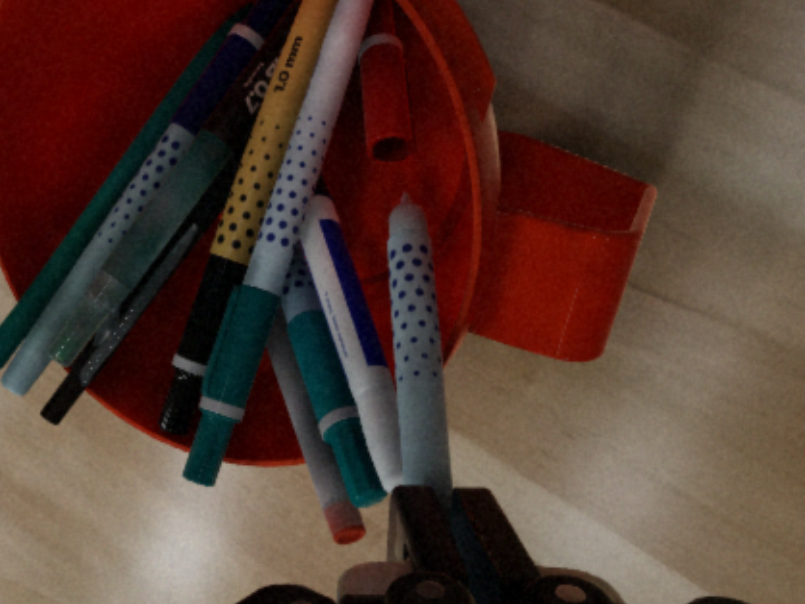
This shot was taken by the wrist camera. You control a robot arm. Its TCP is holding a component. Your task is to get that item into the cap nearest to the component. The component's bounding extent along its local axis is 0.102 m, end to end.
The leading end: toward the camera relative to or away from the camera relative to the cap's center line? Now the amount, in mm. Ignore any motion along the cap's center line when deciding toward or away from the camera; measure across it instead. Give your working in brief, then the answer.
Leading end at (405, 192), cap at (391, 149)
Gap along the axis ≈ 15.5 mm
Pushed straight in, it lands at (400, 141)
Its miss has a component of 6.8 px toward the camera
Scale that way ≈ 2.68 px/mm
Offset = 6.8 / 2.68 = 2.5 mm
=> 2.5 mm toward
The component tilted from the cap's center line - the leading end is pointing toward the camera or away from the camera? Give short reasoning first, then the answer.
If it were straight, the component would be seen about 53° from end-on
It's seen about 49° from end-on
Its back end leans 53 - 49 = 4° toward the camera, so its leading end points away from the camera
=> Away
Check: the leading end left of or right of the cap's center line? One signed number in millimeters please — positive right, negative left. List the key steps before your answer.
Leading end at (405, 192), cap at (391, 149)
Gap along the axis ≈ 15.5 mm
Pushed straight in, it lands at (400, 141)
Its miss has a component of 9.8 px right
Scale that way ≈ 4.12 px/mm
Offset = 9.8 / 4.12 = 2.4 mm
=> 2.4
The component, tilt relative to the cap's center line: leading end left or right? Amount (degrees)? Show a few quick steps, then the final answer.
Leading end at (405, 192)
50 mm back along its center line: (419, 375)
If it were straight, that would be at (425, 381)
The difference has a component of 5.2 px left
At about 4.79 px/mm, that's 5.2 / 4.79 = 1.1 mm
Its back end leans asin(1.1 / 50) = 1° that way, so its leading end points right
=> 1° right
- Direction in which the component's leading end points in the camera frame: [0.02, -0.88, 0.48]
